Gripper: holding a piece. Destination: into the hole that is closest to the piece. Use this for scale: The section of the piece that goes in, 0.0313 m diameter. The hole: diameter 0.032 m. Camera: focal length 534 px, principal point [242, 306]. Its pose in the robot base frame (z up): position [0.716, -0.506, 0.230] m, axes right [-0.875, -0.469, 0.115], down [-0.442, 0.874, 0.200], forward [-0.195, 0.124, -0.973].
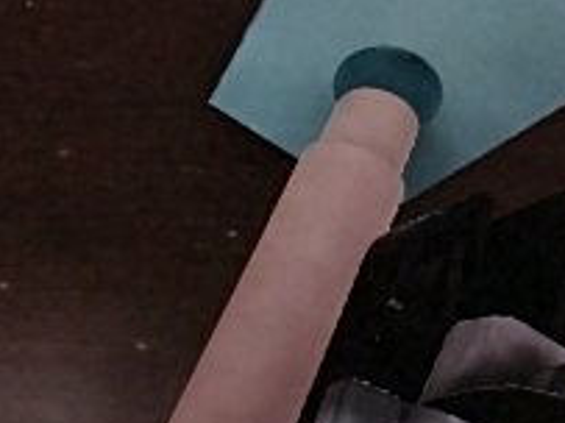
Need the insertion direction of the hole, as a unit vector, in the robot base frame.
[0.00, -0.88, -0.48]
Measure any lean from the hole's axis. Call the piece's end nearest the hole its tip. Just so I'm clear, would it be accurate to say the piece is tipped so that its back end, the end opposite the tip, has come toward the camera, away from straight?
No
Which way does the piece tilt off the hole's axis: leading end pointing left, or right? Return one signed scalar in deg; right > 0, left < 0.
4
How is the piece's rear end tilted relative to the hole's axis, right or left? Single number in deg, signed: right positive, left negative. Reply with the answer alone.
-4
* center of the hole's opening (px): [385, 93]
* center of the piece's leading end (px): [379, 114]
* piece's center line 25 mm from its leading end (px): [346, 187]
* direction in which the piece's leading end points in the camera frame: [0.42, -0.89, 0.17]
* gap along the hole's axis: 5.1 mm
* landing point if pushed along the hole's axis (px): [383, 102]
